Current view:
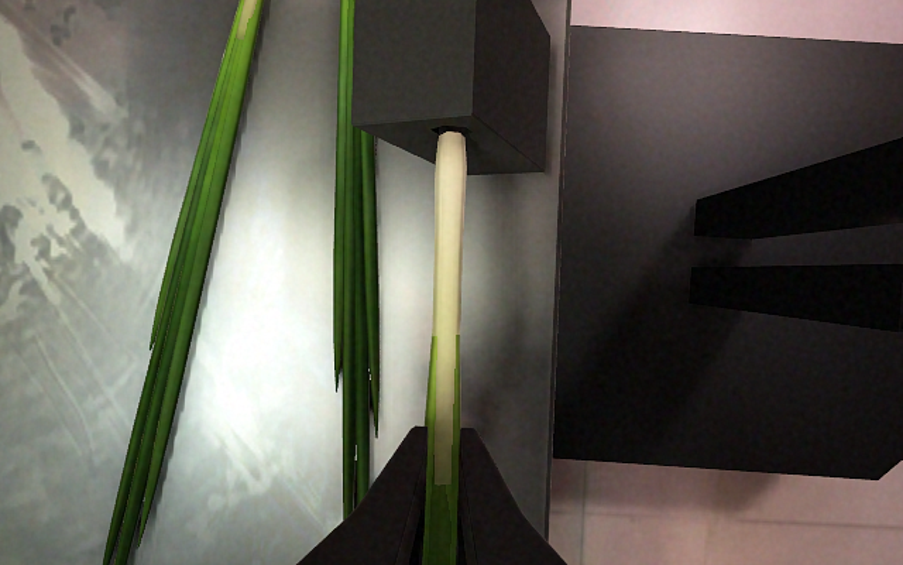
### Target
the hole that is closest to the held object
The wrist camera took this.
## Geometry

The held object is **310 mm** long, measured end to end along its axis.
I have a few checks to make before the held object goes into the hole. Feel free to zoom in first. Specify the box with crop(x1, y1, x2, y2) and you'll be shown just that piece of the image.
crop(390, 100, 540, 250)
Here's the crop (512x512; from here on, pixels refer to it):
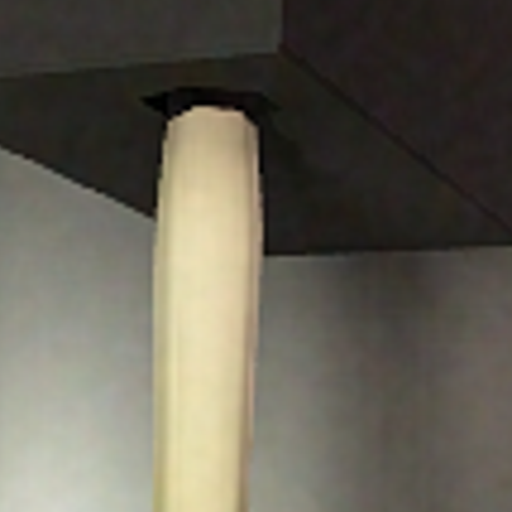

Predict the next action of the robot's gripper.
Tilt the held object's rear end 11° to the far side, pivoting on its leading end. Then push it straight in.

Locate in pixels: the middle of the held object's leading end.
(212, 108)

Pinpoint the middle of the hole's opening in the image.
(212, 105)

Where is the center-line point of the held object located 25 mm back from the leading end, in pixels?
(201, 472)

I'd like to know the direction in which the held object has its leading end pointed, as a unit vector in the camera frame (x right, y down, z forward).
[0.03, -0.99, 0.17]

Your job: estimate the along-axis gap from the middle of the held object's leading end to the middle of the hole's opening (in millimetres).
0 mm

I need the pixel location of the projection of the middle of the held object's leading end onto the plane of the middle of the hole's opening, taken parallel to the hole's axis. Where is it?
(212, 104)

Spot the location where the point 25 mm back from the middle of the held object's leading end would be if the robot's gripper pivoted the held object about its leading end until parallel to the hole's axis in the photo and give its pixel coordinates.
(198, 482)
